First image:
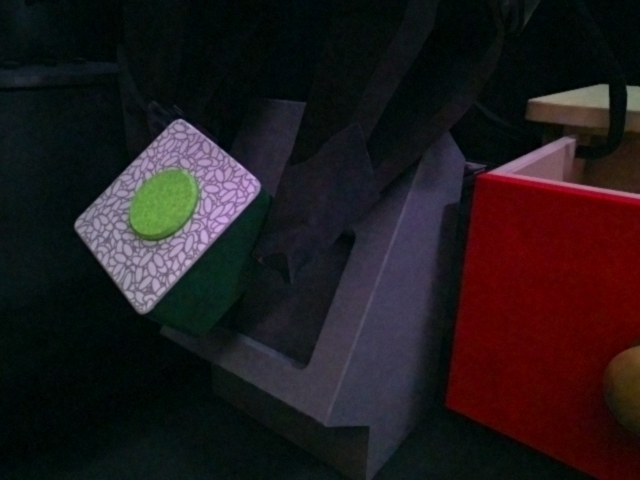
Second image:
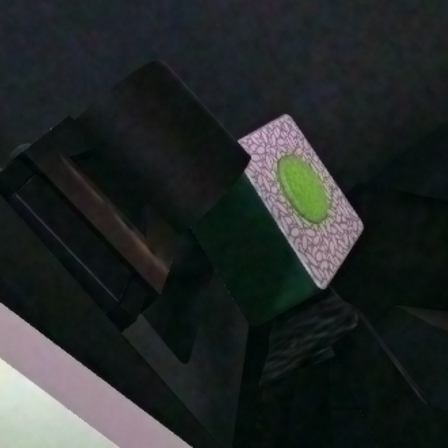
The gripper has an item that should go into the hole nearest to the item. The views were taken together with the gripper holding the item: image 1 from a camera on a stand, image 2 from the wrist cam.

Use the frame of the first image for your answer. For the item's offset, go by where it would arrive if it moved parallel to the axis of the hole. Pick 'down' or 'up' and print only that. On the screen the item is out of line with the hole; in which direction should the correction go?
down
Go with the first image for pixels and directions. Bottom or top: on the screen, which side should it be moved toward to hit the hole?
bottom
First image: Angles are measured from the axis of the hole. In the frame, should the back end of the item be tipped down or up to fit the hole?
down
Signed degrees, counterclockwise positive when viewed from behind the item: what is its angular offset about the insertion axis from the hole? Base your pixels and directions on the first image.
-18.4
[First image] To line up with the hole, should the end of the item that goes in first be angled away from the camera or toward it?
toward
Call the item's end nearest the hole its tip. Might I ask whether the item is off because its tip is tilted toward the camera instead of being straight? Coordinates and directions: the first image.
No
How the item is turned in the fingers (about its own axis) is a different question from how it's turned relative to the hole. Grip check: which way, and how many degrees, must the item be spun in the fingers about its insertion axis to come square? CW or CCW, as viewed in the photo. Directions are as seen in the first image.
CCW 15.9°
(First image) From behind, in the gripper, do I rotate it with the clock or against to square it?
against
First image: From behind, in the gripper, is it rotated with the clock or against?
with
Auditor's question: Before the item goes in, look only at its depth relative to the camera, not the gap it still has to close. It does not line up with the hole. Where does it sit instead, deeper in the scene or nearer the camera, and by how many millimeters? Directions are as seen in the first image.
Deeper in the scene, 5.4 mm
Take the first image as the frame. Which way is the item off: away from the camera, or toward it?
away
